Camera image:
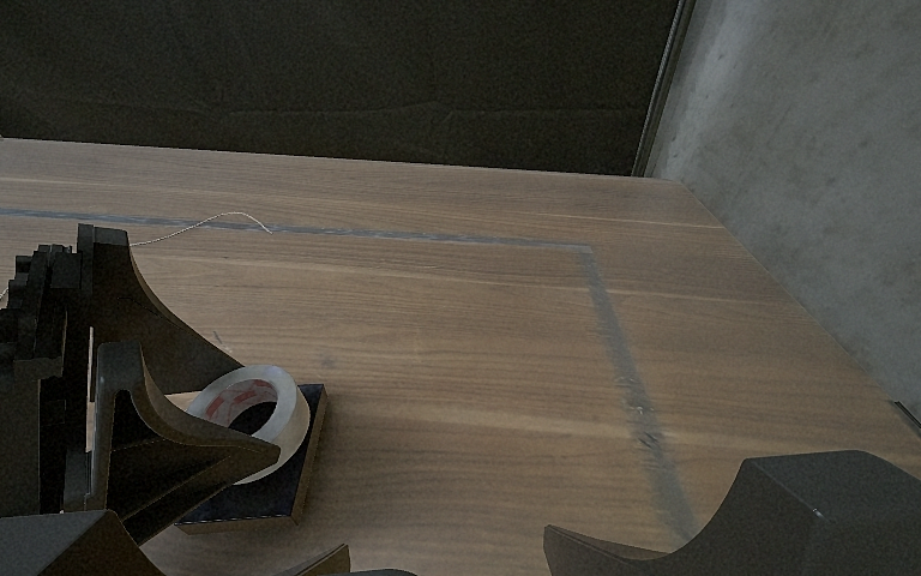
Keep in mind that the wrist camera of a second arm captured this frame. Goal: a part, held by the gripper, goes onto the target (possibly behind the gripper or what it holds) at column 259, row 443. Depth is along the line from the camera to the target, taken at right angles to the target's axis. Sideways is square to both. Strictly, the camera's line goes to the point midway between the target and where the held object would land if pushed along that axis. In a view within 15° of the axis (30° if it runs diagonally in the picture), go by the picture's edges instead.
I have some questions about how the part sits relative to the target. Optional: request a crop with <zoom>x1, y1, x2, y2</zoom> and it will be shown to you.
<zoom>130, 306, 400, 576</zoom>
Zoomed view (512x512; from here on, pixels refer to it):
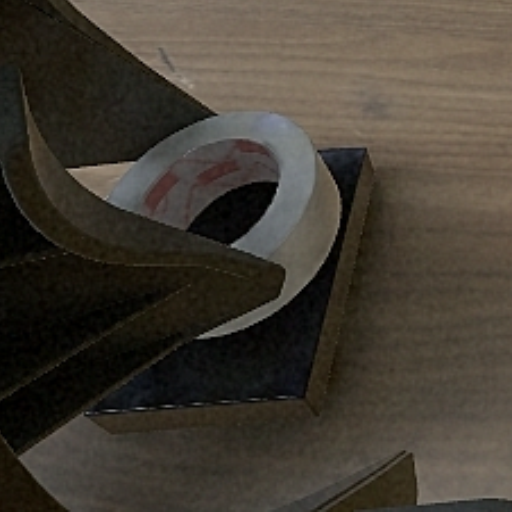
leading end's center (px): [242, 235]
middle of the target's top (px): [246, 259]
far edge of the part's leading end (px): [203, 177]
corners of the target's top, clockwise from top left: [201, 153], [367, 145], [304, 399], [79, 417]
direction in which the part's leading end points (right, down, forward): [0.01, 0.74, 0.68]
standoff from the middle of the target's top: 10 mm
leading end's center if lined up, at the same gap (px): [236, 245]
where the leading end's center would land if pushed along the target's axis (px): [252, 250]

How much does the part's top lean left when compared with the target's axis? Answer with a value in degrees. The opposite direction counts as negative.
+3

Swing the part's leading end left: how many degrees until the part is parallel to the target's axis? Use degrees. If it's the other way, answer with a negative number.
+3

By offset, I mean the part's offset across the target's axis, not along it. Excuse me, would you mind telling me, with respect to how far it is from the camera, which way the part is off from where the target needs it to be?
Too far from the camera
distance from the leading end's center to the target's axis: 4 mm
